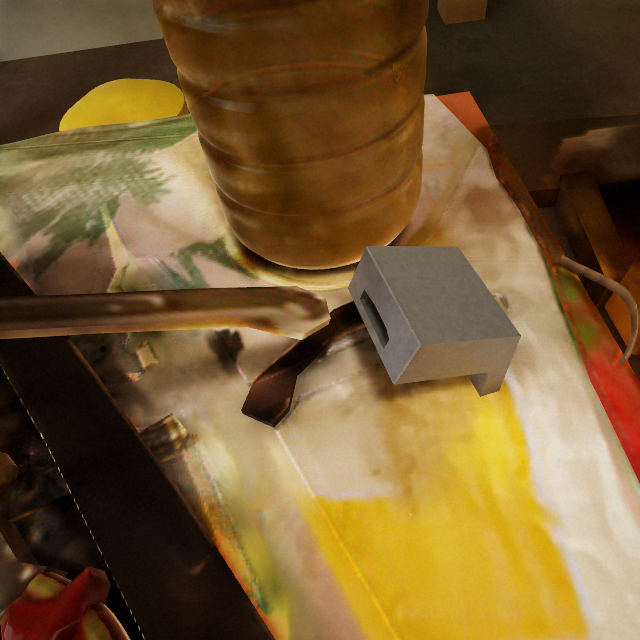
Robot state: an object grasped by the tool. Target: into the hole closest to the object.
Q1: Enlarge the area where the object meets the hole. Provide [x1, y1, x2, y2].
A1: [100, 130, 480, 510]
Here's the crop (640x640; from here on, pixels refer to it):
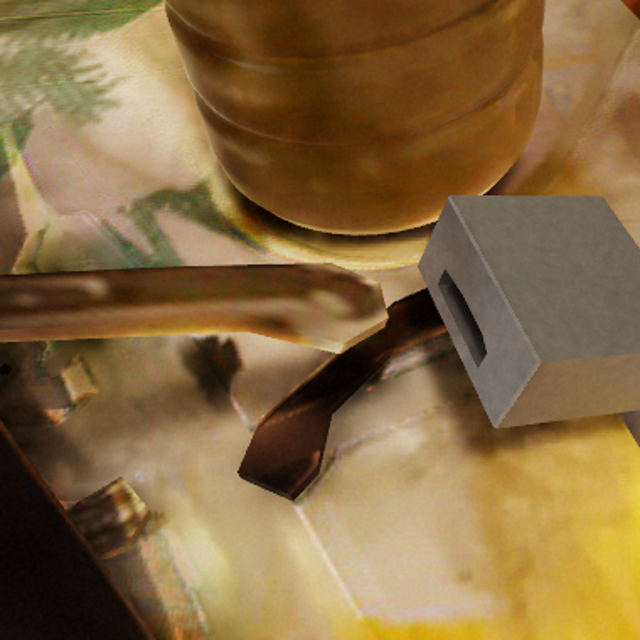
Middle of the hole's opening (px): (462, 315)
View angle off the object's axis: 65 deg
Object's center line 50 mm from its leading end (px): (60, 321)
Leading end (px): (384, 302)
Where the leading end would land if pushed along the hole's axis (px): (460, 298)
